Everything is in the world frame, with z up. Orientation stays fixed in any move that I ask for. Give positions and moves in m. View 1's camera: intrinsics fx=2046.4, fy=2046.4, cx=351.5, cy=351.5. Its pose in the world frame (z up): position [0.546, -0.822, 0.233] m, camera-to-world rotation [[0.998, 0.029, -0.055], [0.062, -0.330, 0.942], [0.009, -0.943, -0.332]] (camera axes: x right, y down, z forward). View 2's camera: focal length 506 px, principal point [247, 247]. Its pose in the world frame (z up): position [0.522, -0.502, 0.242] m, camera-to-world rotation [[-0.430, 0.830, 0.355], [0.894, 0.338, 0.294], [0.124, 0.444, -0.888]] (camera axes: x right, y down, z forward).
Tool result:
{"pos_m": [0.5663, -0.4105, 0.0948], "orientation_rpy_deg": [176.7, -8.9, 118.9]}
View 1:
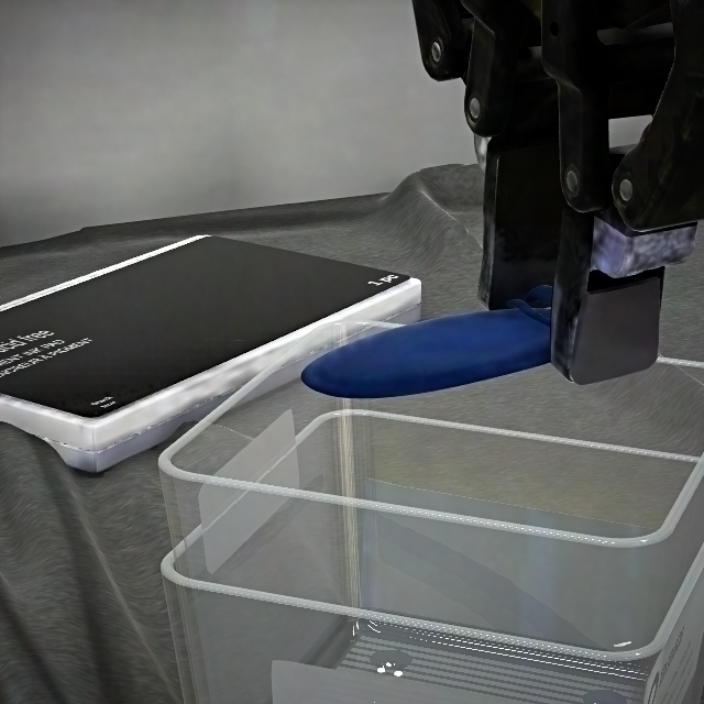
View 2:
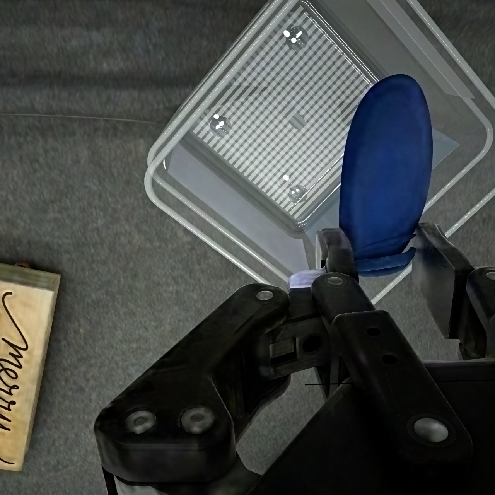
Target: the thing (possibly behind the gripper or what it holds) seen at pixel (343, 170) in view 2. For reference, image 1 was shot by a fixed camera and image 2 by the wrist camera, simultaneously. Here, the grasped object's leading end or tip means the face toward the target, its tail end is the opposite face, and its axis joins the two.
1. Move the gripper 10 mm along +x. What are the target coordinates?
[0.5763, -0.4105, 0.0948]
